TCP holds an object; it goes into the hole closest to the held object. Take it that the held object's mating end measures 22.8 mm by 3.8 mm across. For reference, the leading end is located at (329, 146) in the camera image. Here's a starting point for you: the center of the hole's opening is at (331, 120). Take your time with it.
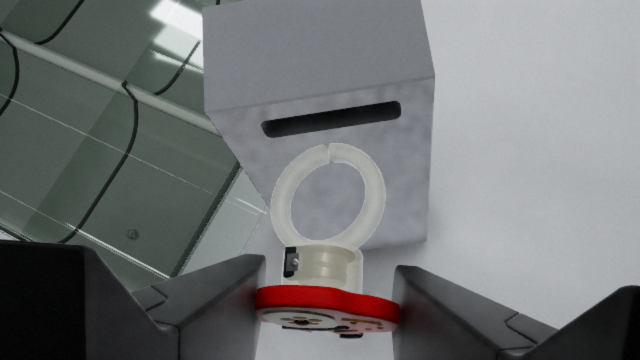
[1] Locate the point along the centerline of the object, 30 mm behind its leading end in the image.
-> (320, 298)

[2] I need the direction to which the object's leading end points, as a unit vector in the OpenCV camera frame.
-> [0.06, -0.91, 0.40]

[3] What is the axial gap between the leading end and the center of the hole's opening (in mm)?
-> 3 mm

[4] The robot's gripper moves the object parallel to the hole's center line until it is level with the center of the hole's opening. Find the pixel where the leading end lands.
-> (328, 134)

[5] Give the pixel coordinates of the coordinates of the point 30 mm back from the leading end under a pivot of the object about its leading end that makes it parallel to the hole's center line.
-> (346, 298)

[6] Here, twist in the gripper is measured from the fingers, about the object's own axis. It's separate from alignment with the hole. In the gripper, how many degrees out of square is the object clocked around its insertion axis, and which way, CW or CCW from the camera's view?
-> 27° CCW

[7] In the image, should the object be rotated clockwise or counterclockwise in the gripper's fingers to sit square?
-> clockwise

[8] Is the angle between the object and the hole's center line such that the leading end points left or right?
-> right

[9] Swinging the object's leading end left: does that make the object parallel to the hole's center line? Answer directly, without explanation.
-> yes

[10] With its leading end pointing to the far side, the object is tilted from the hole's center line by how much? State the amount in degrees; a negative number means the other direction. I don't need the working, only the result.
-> 1

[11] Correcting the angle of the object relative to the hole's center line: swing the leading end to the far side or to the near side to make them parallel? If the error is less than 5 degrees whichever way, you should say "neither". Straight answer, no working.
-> neither

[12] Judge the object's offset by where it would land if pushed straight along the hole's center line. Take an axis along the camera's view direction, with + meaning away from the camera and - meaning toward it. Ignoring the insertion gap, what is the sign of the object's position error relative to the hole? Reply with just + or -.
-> +

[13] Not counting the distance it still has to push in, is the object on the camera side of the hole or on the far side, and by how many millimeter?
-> On the far side, 6 mm.

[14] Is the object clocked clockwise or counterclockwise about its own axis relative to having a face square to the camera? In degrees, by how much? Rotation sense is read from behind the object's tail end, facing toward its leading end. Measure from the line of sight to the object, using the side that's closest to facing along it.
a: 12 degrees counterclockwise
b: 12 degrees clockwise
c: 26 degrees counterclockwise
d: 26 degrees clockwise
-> c

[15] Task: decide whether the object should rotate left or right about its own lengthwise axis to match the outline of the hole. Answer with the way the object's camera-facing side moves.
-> right

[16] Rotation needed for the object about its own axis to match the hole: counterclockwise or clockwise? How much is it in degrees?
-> clockwise, 17 degrees
